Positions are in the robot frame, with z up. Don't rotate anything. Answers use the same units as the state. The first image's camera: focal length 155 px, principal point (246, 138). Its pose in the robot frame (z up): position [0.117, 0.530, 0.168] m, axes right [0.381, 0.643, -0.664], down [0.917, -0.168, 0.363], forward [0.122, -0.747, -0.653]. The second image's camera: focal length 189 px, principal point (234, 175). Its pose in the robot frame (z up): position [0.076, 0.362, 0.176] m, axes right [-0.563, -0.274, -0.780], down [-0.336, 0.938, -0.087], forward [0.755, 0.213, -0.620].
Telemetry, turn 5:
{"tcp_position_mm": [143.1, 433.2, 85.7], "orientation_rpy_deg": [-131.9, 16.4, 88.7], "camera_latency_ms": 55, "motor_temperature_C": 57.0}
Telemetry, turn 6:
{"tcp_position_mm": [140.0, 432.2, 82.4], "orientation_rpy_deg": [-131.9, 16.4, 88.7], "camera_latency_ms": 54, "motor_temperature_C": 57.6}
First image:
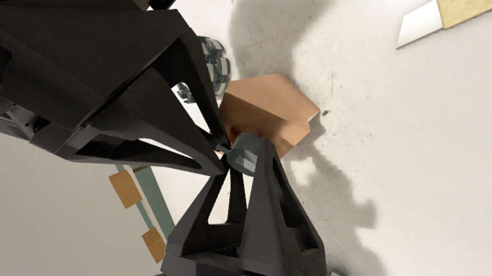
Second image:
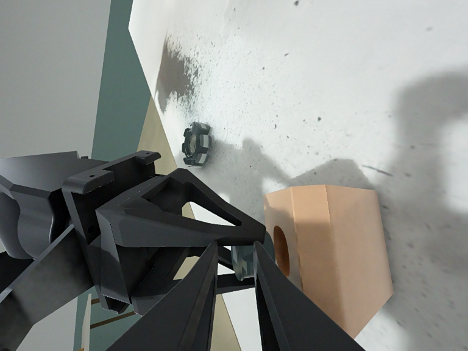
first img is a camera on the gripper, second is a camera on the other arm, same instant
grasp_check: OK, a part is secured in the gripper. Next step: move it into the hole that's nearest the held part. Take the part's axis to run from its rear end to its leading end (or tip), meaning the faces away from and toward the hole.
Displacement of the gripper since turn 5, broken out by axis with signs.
[-3.1, -1.0, -3.3]
